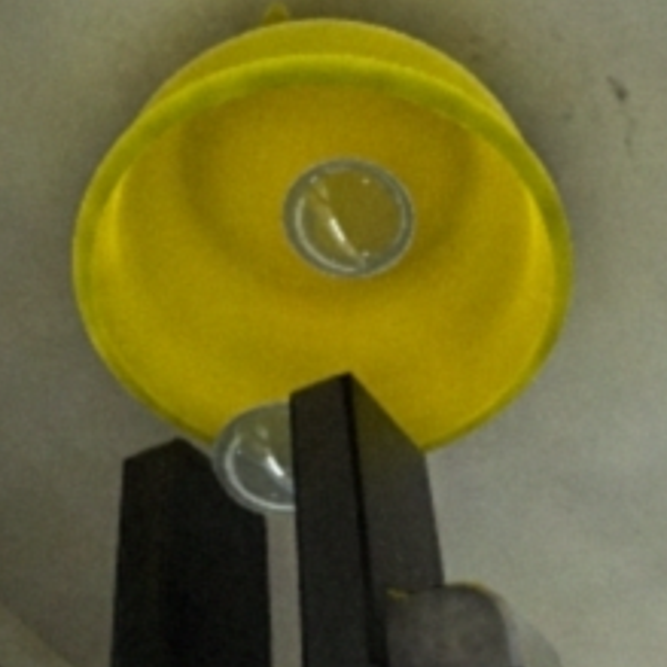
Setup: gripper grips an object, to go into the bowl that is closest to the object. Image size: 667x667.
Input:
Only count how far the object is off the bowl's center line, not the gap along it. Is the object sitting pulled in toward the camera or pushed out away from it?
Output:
Pushed out away from the camera, 19.6 mm.

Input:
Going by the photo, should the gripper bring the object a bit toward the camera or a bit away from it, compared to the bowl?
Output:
A bit toward the camera, 19.6 mm.

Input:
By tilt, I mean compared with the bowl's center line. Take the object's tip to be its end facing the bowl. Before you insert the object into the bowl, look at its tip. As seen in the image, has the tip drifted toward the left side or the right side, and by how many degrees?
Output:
The left side, 4 degrees

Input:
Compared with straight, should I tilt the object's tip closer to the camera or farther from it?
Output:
Farther from the camera.

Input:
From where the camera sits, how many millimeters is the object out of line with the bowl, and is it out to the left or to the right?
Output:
2.6 mm, to the left

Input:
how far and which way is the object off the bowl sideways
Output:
2.6 mm left
